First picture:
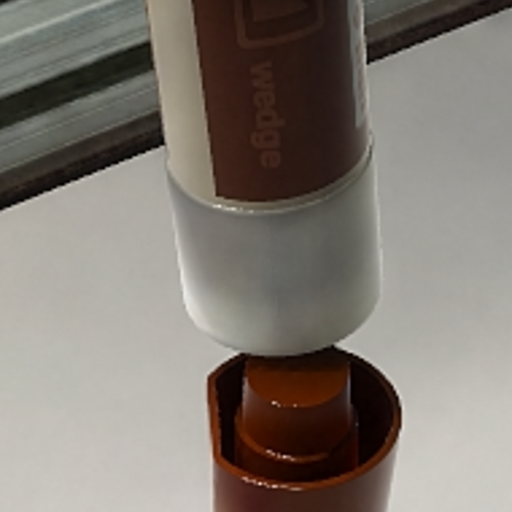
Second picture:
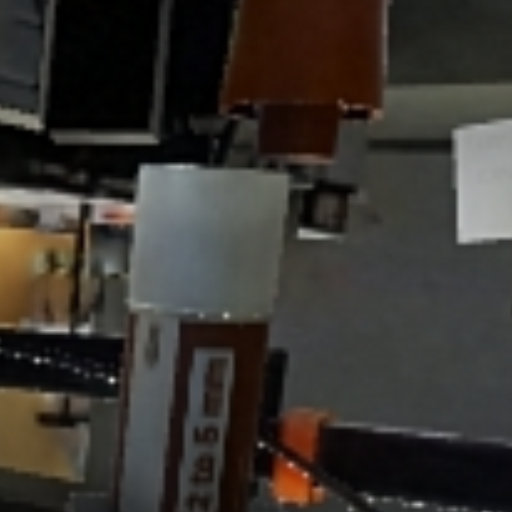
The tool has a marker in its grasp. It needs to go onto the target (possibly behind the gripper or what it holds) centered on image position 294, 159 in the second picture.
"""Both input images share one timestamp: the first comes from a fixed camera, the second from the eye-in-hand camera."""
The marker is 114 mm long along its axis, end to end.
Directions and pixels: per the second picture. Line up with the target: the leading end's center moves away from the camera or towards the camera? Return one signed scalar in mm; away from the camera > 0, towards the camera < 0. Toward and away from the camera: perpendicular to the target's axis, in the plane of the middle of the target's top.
-0.3

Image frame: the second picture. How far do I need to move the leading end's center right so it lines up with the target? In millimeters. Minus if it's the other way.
9.0

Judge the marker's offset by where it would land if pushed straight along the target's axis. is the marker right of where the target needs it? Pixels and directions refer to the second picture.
no

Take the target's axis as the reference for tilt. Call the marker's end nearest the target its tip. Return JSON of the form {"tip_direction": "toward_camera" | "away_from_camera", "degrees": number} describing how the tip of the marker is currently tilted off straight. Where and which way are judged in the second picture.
{"tip_direction": "toward_camera", "degrees": 5}

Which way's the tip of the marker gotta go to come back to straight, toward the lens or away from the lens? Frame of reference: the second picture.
Away
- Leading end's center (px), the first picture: (283, 289)
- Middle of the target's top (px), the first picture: (297, 370)
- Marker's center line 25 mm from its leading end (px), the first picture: (260, 63)
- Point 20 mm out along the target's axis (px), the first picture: (299, 192)
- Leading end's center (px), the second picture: (214, 168)
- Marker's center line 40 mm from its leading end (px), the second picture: (179, 491)
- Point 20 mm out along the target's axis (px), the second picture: (274, 330)
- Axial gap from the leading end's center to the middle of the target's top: 1.4 mm
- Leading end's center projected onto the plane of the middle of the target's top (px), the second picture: (215, 156)
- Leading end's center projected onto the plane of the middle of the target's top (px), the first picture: (283, 301)
